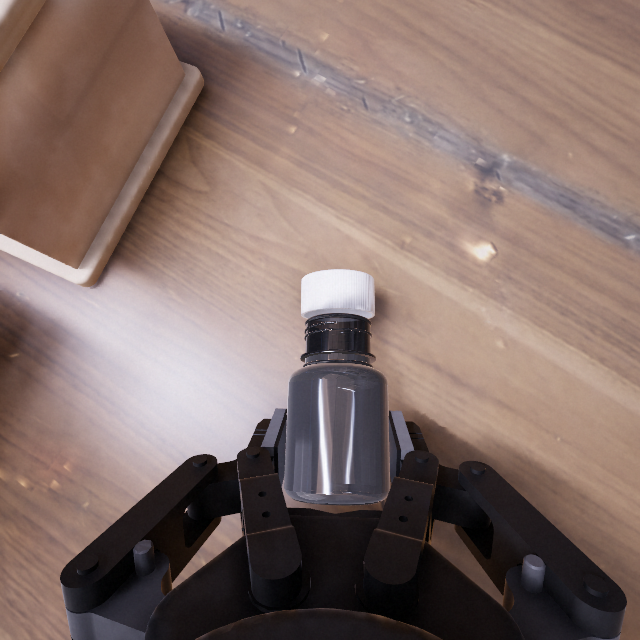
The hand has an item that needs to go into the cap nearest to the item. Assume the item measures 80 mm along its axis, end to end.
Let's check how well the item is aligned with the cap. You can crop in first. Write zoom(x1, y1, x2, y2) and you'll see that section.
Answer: zoom(220, 240, 540, 560)
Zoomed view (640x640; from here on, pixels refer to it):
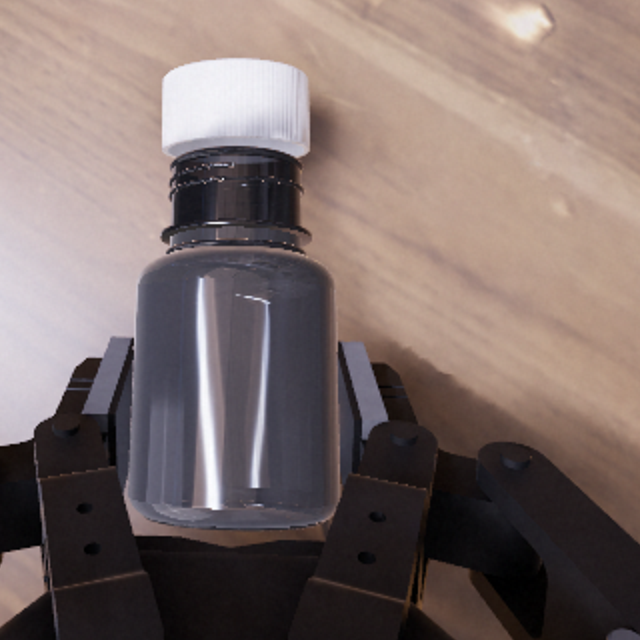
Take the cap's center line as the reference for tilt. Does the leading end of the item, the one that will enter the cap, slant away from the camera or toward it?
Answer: away
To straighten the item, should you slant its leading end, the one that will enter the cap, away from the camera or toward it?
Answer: toward
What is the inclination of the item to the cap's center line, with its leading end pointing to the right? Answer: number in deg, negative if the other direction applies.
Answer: +1
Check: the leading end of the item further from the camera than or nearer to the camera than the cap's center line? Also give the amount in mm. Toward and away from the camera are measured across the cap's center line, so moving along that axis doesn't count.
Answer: Hard to tell from this view: probably between 7.0 mm nearer and 4.0 mm further. A closer look or another angle would help.
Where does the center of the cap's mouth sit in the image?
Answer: (235, 151)
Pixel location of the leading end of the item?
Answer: (236, 164)
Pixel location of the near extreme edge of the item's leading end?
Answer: (236, 143)
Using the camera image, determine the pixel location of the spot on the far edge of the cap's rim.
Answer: (235, 163)
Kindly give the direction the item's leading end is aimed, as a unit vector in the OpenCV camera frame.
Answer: [0.02, -0.96, 0.29]
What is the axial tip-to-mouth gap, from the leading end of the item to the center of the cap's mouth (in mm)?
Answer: 3.7 mm
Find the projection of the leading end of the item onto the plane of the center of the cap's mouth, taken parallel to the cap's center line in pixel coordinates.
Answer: (236, 150)
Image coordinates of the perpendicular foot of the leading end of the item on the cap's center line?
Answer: (235, 165)
